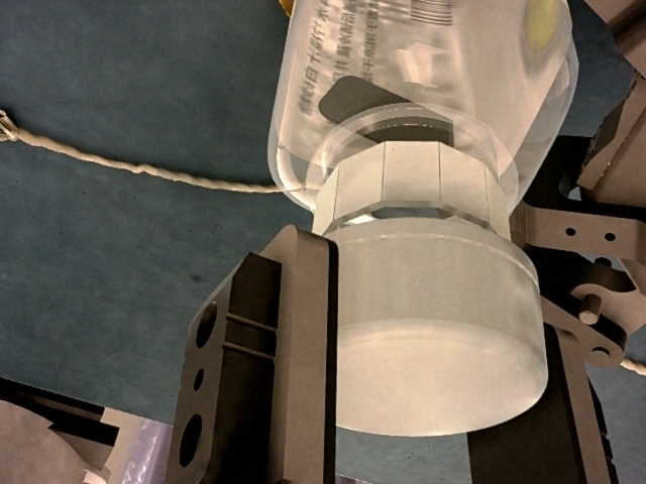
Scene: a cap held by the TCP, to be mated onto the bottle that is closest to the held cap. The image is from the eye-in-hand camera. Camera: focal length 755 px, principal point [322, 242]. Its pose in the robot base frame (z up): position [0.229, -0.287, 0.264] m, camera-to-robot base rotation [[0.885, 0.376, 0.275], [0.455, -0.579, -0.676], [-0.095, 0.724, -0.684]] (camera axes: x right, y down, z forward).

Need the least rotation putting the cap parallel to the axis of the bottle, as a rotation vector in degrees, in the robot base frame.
[-8, -7, 0]
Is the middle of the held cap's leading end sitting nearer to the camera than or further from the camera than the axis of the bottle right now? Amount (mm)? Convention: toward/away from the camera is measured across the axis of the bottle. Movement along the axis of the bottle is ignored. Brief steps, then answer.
Leading end at [408, 288], bottle at [409, 272]
Gap along the axis ≈ 6.3 mm
Pushed straight on, it lands at [409, 260]
Its miss has a component of 12.7 px nearer to the camera
Scale that way ≈ 3.91 px/mm
Offset = 12.7 / 3.91 = 3.2 mm
Answer: 3.2 mm nearer
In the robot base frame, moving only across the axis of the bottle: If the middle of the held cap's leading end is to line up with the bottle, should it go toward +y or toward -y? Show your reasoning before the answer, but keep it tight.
Move to the right ≈ 0.0 mm, along [0.86, 0.52, 0.00]
Move further from the camera ≈ 3.3 mm, along [0.52, -0.86, 0.00]
y: 0.0 × 0.52 + 3.3 × -0.86 = -2.8 mm
Answer: -y
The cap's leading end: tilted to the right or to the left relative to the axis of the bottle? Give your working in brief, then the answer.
Leading end at [408, 288]
10 mm back along its center line: [409, 344]
If it were straight, that would be at [407, 338]
The difference has a component of 2.2 px to the right
At about 6.51 px/mm, that's 2.2 / 6.51 = 0.3 mm
Its tail end leans asin(0.3 / 10) = 2° that way, so its leading end points to the left
Answer: left
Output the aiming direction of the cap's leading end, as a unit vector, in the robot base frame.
[-0.12, 0.13, -0.98]
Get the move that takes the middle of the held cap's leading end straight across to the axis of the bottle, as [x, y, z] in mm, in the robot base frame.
[1.7, -2.8, 0.0]
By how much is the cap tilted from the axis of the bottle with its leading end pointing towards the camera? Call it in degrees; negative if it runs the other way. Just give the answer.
10
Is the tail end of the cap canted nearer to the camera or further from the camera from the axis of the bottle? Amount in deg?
10 degrees further
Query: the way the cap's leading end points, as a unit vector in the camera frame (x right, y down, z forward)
[0.05, -0.83, 0.55]
